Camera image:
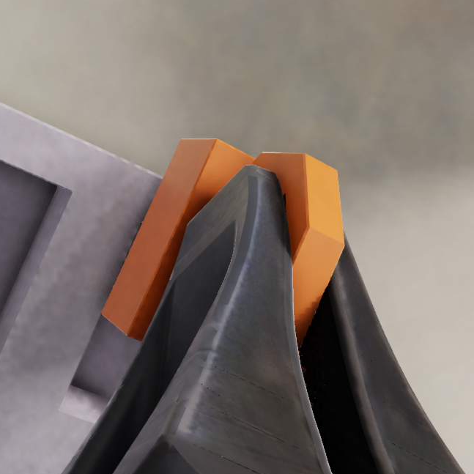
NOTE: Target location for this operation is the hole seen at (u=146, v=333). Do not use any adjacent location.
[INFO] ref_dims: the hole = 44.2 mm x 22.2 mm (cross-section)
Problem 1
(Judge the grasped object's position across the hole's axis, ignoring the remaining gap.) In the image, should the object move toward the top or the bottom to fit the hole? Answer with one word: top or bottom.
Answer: bottom
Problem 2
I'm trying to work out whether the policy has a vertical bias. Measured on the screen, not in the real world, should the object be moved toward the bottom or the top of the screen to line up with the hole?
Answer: Bottom
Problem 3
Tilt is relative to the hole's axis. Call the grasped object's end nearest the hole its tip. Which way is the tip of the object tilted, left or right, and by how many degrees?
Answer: Left, 4 degrees
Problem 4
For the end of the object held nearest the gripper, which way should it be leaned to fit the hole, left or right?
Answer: left
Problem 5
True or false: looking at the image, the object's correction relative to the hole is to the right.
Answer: False
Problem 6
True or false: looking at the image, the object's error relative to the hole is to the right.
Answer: True
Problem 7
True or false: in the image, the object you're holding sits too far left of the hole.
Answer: False
